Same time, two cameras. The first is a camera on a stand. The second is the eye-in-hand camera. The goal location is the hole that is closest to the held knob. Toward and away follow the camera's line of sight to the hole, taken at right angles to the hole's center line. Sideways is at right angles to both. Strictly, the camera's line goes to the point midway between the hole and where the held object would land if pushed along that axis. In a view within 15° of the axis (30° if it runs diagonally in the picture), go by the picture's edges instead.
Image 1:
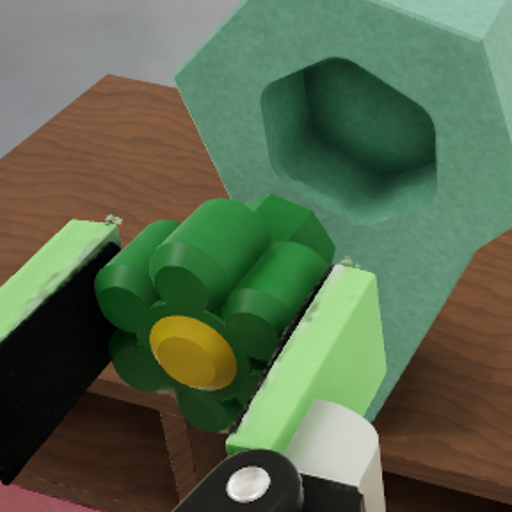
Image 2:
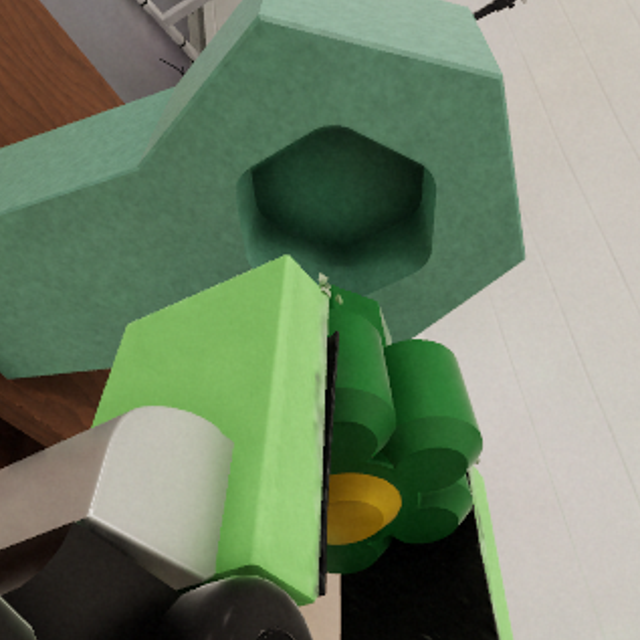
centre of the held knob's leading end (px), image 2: [326, 335]
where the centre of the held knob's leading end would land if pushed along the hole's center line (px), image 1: [347, 153]
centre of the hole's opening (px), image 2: [337, 224]
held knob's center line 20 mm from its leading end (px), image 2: [334, 432]
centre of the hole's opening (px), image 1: [349, 146]
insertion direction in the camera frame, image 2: [-0.03, -0.68, 0.73]

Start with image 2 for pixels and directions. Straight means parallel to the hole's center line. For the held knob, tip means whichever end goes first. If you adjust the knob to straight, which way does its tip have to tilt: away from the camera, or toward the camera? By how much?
Toward the camera, 2.5 degrees

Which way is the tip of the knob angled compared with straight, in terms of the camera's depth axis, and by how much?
Away from the camera, 2.5°

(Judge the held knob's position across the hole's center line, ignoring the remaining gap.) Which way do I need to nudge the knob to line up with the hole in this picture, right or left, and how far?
Right, 2 mm

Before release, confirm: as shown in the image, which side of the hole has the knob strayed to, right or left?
Left
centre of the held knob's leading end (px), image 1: [283, 242]
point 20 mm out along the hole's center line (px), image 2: [337, 289]
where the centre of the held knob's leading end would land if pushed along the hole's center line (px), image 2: [328, 226]
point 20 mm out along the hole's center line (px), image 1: [309, 201]
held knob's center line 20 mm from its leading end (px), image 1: [230, 307]

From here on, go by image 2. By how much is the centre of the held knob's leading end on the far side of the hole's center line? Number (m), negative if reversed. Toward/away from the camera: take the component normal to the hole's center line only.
0.001

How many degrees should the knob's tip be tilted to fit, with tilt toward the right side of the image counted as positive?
4.4°

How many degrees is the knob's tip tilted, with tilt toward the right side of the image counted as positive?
-4.4°
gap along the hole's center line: 0.031 m

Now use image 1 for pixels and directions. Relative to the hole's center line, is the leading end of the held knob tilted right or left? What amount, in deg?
2.5 deg right

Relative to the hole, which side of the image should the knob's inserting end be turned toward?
Left
